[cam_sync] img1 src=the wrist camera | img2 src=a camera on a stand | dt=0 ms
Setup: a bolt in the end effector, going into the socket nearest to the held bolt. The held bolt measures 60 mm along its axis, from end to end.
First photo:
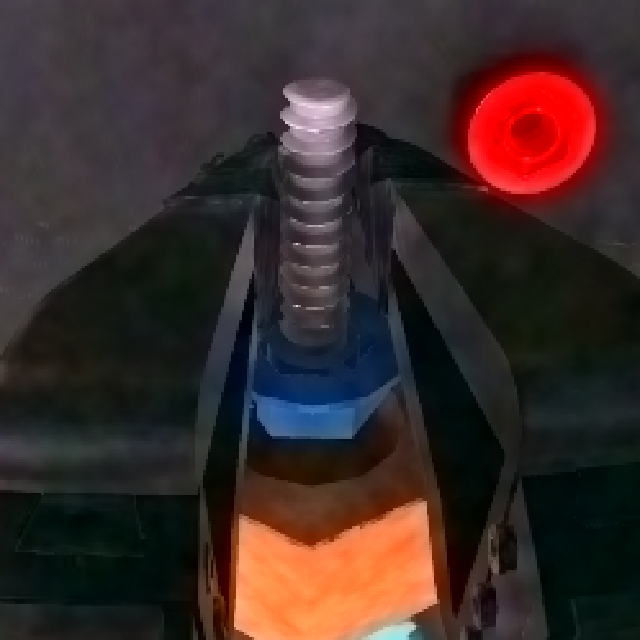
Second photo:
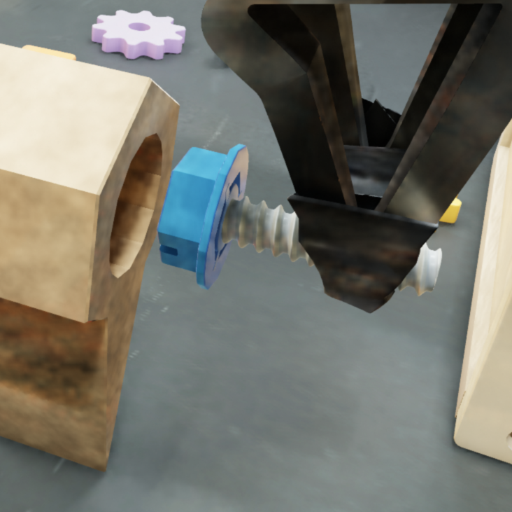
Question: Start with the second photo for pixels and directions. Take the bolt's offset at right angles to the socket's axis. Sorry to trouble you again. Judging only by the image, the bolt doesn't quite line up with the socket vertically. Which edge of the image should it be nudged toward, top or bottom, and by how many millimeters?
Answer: Bottom, 2.6 mm
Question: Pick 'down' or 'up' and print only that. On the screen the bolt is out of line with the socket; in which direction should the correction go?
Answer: down
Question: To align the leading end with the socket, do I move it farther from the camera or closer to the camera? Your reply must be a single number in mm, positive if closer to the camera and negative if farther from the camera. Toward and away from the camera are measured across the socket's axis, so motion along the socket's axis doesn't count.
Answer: -1.5
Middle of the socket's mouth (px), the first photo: (312, 418)
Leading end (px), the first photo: (312, 393)
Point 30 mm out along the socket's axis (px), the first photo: (313, 291)
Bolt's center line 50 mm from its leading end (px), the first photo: (318, 149)
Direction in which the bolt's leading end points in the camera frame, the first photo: [-0.01, 0.86, 0.51]
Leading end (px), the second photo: (174, 203)
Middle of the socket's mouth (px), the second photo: (137, 205)
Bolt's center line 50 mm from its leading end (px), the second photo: (389, 260)
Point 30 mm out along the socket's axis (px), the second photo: (259, 238)
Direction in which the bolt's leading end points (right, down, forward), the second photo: [-0.94, -0.24, 0.26]
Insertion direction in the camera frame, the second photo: [-0.94, -0.25, 0.25]
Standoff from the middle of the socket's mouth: 9.1 mm
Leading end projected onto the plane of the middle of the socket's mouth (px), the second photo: (138, 194)
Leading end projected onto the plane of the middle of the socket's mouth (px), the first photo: (311, 428)
